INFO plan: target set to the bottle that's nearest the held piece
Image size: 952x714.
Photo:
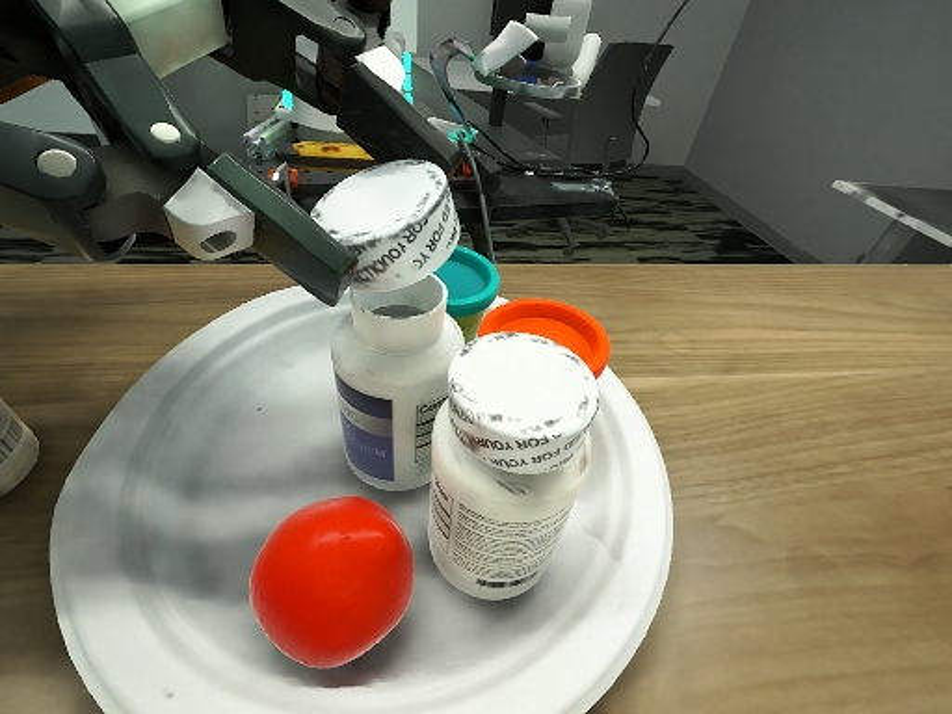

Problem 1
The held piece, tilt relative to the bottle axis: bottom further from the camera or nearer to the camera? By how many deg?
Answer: further, 6°

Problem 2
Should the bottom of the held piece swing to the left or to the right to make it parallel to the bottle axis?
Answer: left

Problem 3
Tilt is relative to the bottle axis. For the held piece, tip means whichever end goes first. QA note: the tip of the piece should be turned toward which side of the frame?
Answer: Left

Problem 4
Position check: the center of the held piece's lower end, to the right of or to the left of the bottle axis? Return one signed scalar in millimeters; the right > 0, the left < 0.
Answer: 0.2

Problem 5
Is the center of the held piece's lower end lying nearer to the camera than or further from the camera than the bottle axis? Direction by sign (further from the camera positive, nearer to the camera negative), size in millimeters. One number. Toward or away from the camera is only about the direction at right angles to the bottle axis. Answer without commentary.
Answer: -0.1
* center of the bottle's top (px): (398, 290)
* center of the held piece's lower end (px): (399, 249)
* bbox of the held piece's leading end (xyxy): [338, 211, 460, 294]
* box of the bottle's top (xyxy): [348, 265, 447, 320]
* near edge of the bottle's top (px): (399, 320)
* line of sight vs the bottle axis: 56°
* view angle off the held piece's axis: 58°
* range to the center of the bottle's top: 14.2 cm
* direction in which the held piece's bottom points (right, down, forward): [0.24, 0.62, 0.75]
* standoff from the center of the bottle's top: 14.2 mm
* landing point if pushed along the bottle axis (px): (399, 290)
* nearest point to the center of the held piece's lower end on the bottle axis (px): (398, 249)
